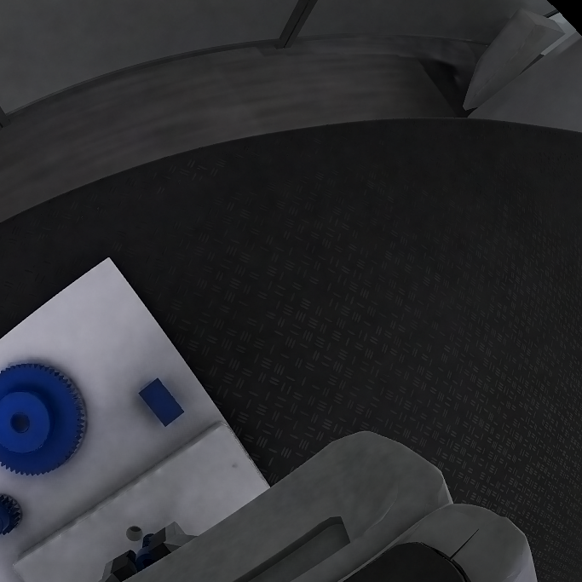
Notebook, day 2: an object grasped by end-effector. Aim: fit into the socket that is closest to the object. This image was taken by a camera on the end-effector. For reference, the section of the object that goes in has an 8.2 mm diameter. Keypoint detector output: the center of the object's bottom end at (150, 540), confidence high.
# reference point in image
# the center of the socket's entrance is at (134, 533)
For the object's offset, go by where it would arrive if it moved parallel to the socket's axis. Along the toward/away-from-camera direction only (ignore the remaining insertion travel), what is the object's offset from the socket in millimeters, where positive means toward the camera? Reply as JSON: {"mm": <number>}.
{"mm": 2}
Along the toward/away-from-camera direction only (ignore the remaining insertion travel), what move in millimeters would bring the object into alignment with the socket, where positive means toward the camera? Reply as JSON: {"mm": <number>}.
{"mm": -2}
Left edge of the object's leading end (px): (143, 539)
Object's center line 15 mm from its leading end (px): (149, 553)
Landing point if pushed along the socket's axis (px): (151, 532)
